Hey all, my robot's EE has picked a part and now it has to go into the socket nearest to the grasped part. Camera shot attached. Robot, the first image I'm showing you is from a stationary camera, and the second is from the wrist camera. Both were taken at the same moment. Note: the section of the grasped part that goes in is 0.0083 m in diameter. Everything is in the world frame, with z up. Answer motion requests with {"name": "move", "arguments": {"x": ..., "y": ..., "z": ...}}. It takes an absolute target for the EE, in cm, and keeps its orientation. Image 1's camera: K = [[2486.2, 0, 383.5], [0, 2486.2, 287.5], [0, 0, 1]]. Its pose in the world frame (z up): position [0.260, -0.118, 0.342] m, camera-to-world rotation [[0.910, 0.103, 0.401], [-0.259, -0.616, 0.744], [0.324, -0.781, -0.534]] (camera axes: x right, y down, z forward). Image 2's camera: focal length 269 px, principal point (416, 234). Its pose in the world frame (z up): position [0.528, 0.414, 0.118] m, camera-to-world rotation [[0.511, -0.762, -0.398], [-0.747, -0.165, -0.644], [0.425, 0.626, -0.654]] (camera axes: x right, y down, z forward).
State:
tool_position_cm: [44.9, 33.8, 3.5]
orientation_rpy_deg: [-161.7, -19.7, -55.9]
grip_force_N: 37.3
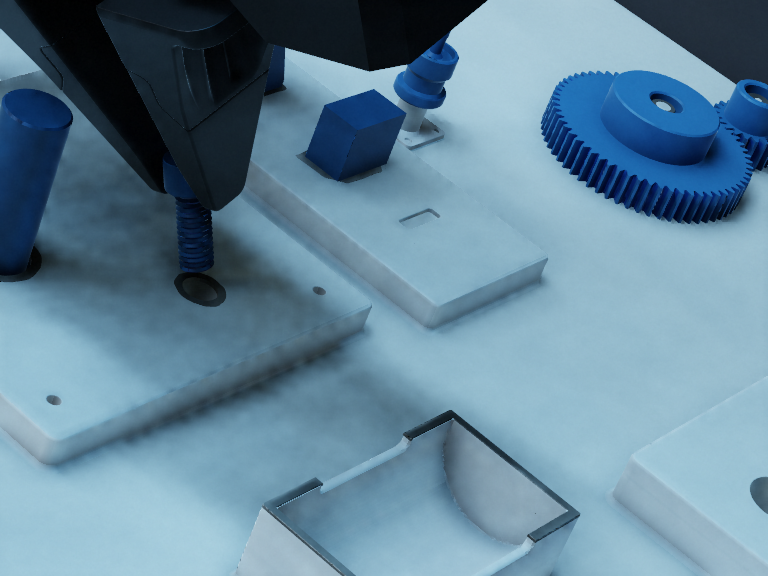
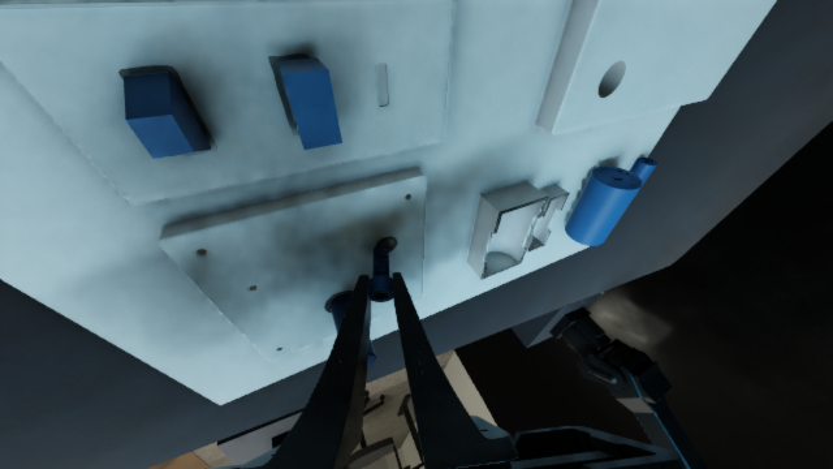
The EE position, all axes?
[44.9, 33.8, 3.5]
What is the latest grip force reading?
37.3 N
